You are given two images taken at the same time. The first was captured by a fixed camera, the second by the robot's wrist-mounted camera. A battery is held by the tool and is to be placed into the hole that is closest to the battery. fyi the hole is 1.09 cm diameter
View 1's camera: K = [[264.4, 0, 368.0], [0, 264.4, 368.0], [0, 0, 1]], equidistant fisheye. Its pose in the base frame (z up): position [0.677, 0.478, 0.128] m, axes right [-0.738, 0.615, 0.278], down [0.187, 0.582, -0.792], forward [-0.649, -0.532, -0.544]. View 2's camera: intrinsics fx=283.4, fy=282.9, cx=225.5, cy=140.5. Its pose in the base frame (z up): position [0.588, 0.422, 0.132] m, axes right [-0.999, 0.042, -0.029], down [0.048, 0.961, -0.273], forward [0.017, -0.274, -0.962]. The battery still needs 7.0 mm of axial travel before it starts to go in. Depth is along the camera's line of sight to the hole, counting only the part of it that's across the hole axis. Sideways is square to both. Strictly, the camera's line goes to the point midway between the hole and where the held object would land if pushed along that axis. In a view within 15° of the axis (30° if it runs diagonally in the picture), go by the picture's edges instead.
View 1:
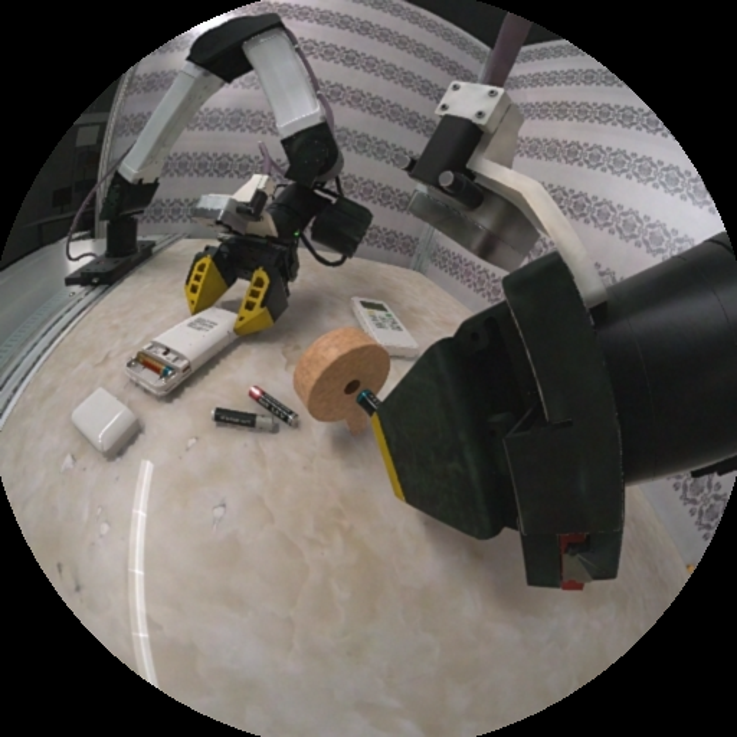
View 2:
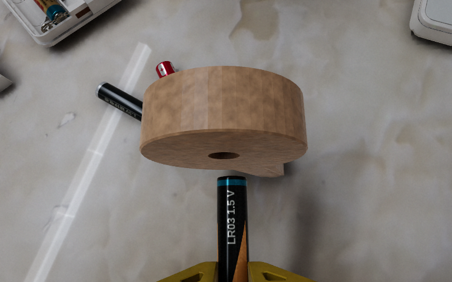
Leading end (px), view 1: (362, 395)
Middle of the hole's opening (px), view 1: (352, 387)
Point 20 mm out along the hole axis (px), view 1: (374, 411)
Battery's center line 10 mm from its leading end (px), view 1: (373, 407)
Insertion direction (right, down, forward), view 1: [-0.59, -0.59, 0.55]
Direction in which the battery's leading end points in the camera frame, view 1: [-0.59, -0.59, 0.55]
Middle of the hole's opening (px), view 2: (223, 155)
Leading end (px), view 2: (231, 176)
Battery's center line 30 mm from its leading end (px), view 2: (233, 273)
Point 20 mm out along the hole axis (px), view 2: (224, 216)
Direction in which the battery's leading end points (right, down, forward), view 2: [-0.01, -0.96, 0.27]
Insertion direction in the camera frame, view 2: [-0.01, -0.96, 0.27]
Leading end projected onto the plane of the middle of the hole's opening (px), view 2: (231, 156)
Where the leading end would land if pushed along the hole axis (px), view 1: (355, 387)
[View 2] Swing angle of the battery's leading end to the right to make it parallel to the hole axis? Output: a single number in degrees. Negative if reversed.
0
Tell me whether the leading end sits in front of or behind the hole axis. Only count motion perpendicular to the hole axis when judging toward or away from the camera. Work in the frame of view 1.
Behind
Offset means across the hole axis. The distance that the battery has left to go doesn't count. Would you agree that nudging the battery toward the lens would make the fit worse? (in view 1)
No
